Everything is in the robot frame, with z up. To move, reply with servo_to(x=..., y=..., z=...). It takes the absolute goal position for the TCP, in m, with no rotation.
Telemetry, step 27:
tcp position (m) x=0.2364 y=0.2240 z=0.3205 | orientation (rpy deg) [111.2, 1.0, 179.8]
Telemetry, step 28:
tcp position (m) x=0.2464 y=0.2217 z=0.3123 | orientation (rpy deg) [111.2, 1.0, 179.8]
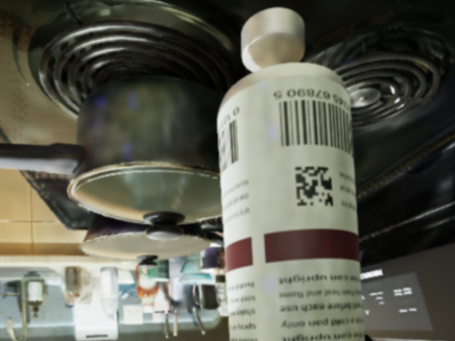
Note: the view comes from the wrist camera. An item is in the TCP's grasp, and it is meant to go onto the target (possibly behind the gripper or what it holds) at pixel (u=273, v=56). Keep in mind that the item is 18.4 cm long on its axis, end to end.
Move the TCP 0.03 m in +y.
servo_to(x=0.2464, y=0.2517, z=0.3123)
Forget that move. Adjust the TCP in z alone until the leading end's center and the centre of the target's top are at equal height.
servo_to(x=0.2464, y=0.2217, z=0.2914)
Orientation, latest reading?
[111.2, 1.0, 179.8]
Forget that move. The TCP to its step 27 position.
servo_to(x=0.2364, y=0.2240, z=0.3205)
